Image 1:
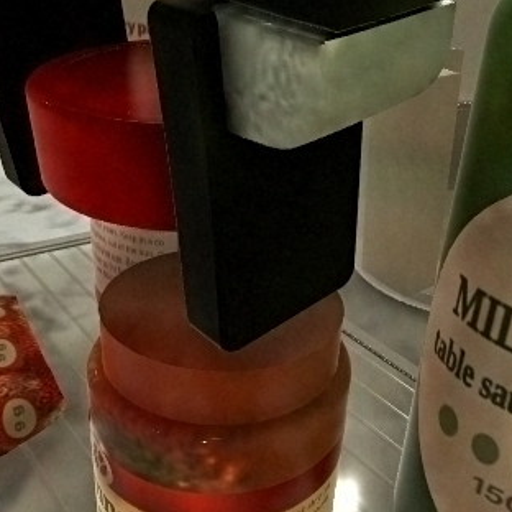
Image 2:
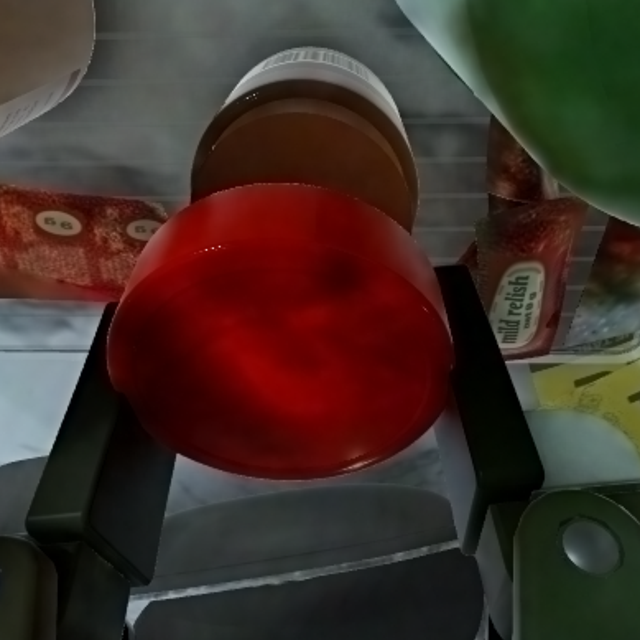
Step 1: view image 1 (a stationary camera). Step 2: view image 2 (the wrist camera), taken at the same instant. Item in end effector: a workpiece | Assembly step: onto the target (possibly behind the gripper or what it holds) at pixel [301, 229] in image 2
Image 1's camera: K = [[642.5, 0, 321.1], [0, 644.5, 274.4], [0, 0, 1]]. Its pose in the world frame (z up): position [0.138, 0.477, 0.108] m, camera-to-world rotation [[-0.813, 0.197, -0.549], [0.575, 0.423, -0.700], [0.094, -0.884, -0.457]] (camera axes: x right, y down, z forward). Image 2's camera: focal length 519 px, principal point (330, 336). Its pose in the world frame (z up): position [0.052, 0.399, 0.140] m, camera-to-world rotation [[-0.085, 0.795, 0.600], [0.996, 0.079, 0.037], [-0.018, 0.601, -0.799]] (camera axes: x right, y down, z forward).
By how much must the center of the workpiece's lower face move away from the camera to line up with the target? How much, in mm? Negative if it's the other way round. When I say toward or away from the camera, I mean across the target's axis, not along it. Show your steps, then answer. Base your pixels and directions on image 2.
Image 2: leading end at (288, 324), target at (301, 229)
Image 1: leading end at (206, 160), target at (225, 299)
Let g be the gap along the axis, d the offset away from image 2's camera, and s the offset to the right in image 2
s ≈ 0.2 mm
In image 2 it looks 13.7 mm out along the axis: 0.43 g + 0.9 d = 13.7
In image 1 it looks 19.9 mm out along the axis: 0.87 g - 0.2 d - 0.46 s = 19.9
Solving: g = 23.9 mm, d = 3.8 mm
Answer: -3.8

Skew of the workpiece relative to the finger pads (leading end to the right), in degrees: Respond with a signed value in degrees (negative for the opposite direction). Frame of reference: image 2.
2

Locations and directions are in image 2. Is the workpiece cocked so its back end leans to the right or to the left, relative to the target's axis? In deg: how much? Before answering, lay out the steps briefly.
Leading end at (288, 324)
10 mm back along its center line: (284, 373)
If it were straight, that would be at (282, 368)
The difference has a component of 2.8 px to the right
At about 7.63 px/mm, that's 2.8 / 7.63 = 0.4 mm
Its back end leans asin(0.4 / 10) = 2° that way, so its leading end points to the left
Answer: right, 2°

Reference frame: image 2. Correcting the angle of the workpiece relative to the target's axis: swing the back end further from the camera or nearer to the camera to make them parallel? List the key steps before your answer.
If it were straight, the workpiece would be seen about 36° from end-on
It's seen about 41° from end-on
Its back end leans 41 - 36 = 5° further from the camera, so its leading end points nearer to the camera
Answer: nearer
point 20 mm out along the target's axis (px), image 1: (228, 184)
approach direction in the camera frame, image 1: [-0.09, 0.88, 0.46]
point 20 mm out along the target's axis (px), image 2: (292, 288)
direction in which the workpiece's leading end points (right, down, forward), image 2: [0.00, -0.68, 0.74]
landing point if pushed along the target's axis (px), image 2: (299, 247)
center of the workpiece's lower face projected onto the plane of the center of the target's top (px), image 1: (204, 304)

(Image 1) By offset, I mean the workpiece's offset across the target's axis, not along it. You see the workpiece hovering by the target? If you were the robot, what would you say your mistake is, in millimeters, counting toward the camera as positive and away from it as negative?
+1.6 mm

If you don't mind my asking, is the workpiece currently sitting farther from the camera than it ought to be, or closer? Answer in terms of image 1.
closer

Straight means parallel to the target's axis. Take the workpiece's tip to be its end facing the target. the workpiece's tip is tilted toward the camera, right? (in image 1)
no

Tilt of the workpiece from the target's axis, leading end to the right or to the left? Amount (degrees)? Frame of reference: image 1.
right, 4°
